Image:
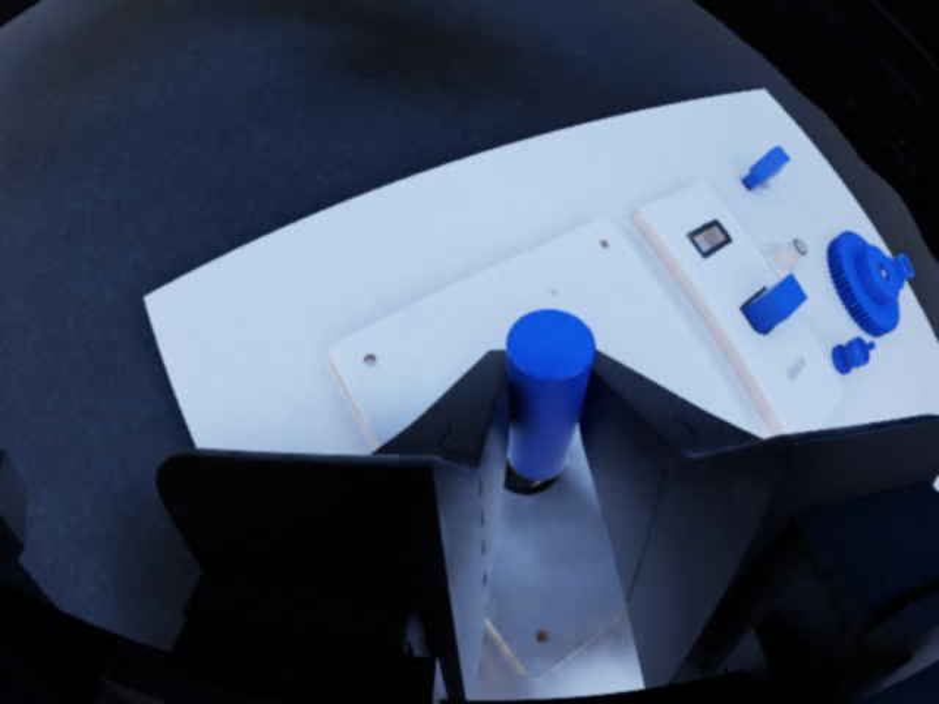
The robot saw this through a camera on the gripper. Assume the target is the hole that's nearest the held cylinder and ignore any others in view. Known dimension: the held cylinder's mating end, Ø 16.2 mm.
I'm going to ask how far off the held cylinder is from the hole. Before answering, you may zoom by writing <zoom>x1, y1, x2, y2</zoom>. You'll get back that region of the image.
<zoom>440, 290, 690, 540</zoom>
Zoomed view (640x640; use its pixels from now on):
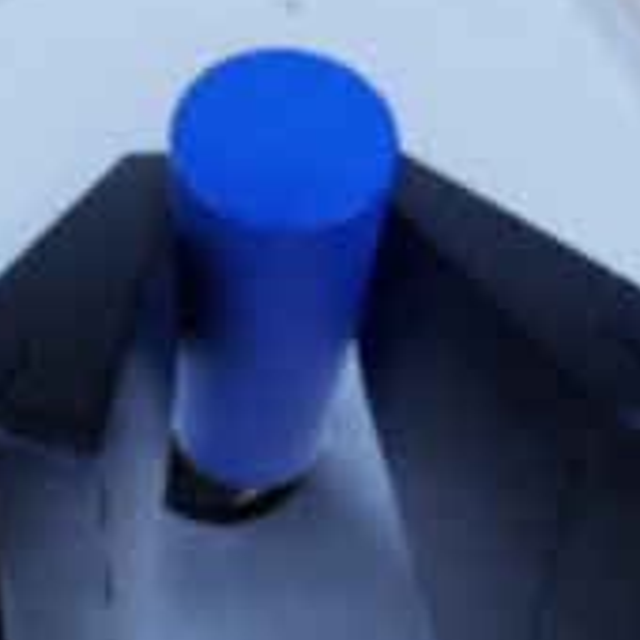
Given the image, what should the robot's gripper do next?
Swing the held cylinder's rear end 21° down in the image and 8° away from the camera, pivoting on its leading end. Shift the held cylinder 0.7 mm up in the image and 1.6 mm towards the camera. Then guide it straight in.
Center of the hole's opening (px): [220, 425]
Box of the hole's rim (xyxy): [143, 347, 294, 504]
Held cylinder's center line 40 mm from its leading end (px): [274, 208]
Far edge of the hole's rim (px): [288, 397]
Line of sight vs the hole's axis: 19°
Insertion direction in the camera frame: [-0.19, 0.33, 0.92]
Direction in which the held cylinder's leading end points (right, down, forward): [0.08, 0.59, 0.80]
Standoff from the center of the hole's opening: 4.7 mm
